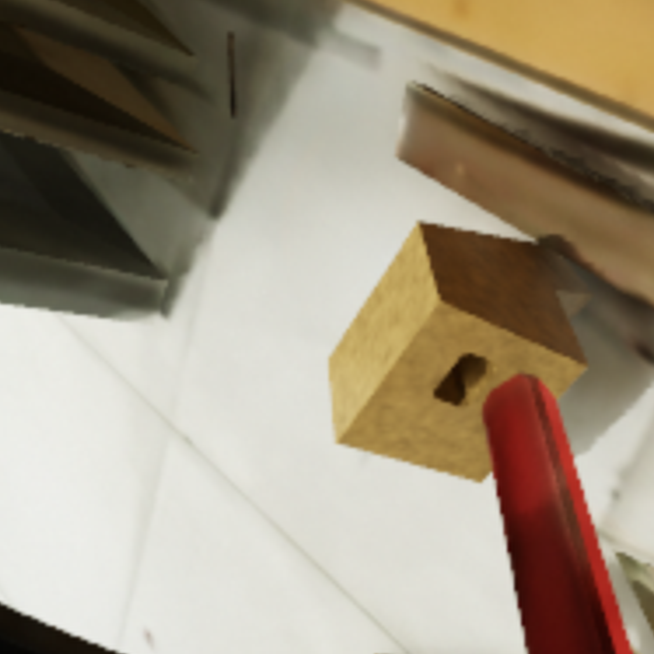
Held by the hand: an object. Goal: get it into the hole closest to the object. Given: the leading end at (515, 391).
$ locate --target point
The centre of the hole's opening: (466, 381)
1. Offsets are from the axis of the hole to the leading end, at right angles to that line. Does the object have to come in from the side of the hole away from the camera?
No
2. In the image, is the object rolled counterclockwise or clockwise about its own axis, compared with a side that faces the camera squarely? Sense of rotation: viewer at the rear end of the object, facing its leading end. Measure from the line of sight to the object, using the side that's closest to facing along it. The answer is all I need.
Counterclockwise
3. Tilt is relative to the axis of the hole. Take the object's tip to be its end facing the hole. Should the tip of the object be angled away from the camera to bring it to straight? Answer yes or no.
no
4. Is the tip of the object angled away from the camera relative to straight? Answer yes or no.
yes
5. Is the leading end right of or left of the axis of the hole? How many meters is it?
Right, 0.0142 m
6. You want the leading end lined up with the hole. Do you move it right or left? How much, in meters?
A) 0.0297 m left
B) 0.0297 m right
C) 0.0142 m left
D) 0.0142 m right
C
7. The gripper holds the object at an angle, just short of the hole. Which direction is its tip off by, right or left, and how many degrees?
Right, 4.0 degrees
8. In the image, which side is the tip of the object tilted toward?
Right
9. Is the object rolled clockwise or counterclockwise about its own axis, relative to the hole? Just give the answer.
Clockwise
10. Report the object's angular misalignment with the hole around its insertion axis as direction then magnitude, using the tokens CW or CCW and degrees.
CW 20.1
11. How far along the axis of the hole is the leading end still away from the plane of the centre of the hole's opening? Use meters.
0.0161 m
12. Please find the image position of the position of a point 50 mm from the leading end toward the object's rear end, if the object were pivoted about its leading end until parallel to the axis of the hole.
(558, 519)
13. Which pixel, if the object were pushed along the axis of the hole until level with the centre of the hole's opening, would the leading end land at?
(503, 357)
